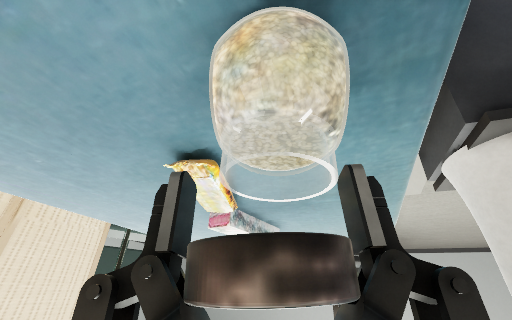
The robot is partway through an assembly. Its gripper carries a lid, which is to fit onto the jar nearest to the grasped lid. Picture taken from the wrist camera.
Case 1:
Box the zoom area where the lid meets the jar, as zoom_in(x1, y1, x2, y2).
zoom_in(130, 20, 430, 320)
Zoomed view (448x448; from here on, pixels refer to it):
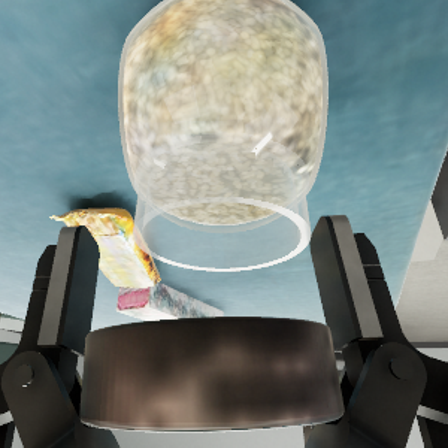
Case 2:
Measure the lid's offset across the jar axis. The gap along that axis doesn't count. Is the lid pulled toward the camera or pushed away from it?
pulled
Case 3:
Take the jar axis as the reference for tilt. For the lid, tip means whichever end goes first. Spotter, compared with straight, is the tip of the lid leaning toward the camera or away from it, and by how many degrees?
Toward the camera, 4°
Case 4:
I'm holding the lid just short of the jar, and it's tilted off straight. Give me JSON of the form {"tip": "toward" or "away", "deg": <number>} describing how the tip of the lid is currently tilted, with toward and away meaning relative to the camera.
{"tip": "toward", "deg": 4}
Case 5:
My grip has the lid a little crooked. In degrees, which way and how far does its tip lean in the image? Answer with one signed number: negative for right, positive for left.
4°
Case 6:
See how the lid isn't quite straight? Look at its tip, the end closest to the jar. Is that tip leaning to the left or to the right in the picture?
Left
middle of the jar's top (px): [219, 241]
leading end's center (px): [206, 334]
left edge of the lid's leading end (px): [91, 338]
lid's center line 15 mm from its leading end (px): [209, 394]
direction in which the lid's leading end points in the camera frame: [-0.03, -0.90, 0.43]
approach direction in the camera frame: [0.04, -0.87, 0.49]
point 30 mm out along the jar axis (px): [220, 331]
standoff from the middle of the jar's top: 32.8 mm
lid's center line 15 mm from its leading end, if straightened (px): [205, 394]
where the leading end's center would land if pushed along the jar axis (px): [208, 230]
